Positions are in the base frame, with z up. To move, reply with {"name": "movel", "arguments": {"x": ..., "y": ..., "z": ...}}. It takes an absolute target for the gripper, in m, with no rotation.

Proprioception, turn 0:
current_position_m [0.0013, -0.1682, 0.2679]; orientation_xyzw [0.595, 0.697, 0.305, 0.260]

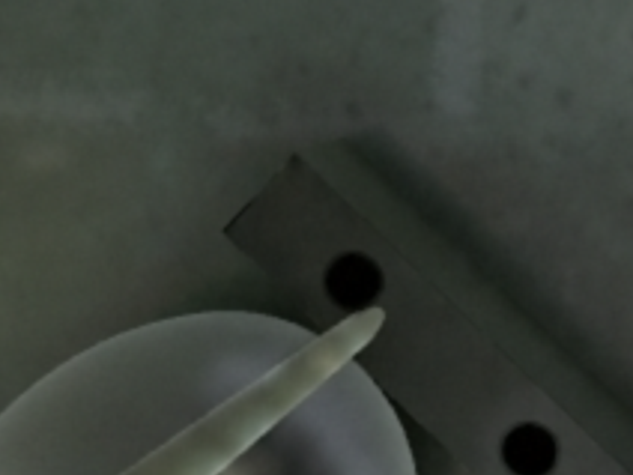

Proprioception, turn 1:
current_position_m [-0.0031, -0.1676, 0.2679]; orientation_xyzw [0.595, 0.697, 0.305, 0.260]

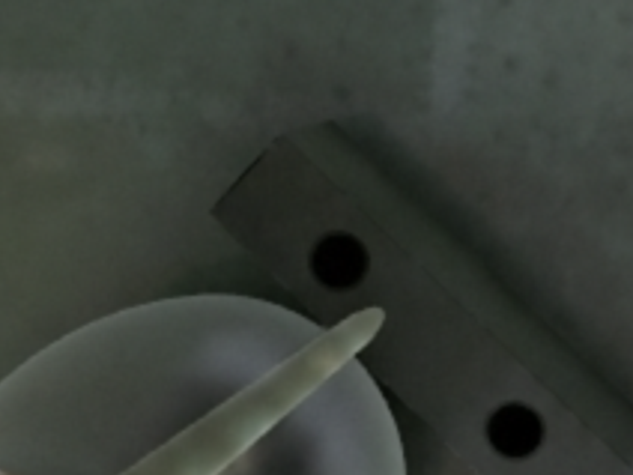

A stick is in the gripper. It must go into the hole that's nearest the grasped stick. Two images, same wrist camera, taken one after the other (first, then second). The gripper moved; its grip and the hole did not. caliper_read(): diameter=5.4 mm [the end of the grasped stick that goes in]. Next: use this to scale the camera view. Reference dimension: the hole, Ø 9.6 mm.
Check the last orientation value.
[0.595, 0.697, 0.305, 0.260]

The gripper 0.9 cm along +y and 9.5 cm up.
{"name": "movel", "arguments": {"x": -0.0031, "y": -0.1586, "z": 0.3629}}

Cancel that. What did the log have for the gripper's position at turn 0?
[0.0013, -0.1682, 0.2679]
